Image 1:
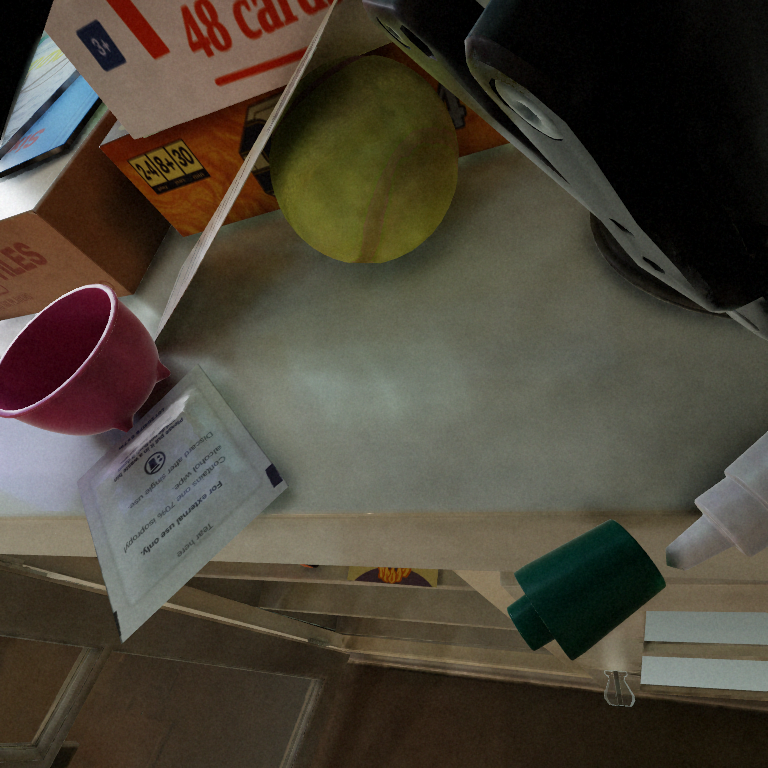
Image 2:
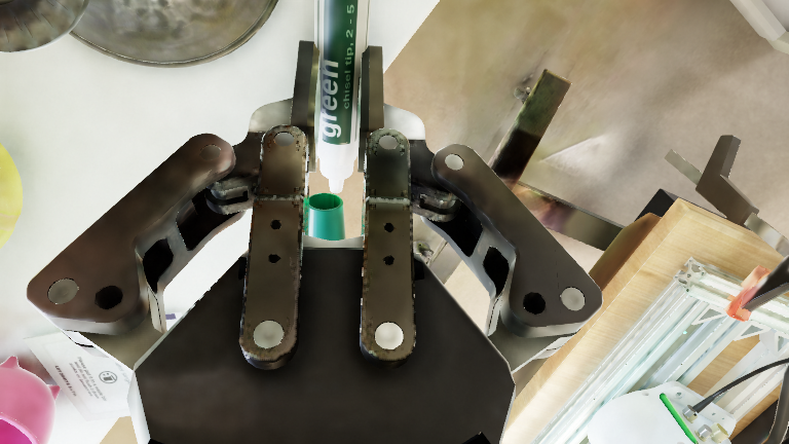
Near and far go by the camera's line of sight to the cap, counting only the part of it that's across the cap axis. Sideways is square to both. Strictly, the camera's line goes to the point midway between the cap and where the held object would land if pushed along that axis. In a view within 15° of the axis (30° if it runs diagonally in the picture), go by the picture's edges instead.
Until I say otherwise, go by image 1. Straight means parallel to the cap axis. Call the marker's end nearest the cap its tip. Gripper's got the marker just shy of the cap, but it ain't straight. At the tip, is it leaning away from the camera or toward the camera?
Away

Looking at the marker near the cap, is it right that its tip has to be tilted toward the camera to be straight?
Yes

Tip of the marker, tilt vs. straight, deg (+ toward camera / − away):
-13°

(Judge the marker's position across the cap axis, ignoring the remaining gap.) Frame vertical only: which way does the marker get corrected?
Toward the top

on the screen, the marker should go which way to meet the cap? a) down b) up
b
